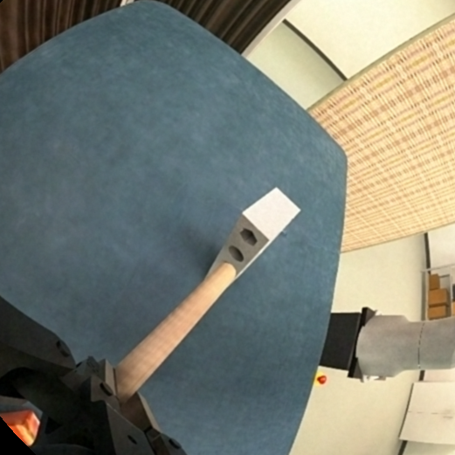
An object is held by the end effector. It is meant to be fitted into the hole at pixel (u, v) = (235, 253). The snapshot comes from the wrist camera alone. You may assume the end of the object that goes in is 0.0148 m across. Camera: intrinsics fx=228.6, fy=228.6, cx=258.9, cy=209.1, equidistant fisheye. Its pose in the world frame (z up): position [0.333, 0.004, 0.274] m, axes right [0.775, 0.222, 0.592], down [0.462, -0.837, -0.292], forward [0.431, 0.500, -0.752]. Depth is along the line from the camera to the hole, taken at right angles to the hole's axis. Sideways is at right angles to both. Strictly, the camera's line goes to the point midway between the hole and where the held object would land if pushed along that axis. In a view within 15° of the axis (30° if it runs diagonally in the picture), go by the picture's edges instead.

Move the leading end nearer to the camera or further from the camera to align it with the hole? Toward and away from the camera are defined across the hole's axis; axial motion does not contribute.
further
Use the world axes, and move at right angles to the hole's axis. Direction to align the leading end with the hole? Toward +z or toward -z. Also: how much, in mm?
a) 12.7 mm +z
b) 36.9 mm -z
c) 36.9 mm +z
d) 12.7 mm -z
d
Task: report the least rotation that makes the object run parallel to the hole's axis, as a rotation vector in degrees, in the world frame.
[18, -11, 2]
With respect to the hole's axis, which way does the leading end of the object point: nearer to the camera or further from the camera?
further
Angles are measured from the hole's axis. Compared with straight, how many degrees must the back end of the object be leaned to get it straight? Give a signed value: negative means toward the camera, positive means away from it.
+21.3°
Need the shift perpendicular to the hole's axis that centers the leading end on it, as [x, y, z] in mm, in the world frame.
[-2.1, 1.3, -12.7]
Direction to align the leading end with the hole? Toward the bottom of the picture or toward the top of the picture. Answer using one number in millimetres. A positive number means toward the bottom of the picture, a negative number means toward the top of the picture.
-5.5
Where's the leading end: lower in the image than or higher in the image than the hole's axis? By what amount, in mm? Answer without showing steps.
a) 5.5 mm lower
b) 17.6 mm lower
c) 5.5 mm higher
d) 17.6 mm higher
a
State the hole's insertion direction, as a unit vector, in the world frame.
[0.53, 0.85, 0.00]
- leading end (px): (228, 269)
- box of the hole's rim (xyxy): [228, 245, 243, 261]
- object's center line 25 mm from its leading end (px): (211, 288)
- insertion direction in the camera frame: [0.60, -0.47, 0.65]
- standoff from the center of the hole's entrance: 21.0 mm
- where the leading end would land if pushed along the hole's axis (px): (245, 254)
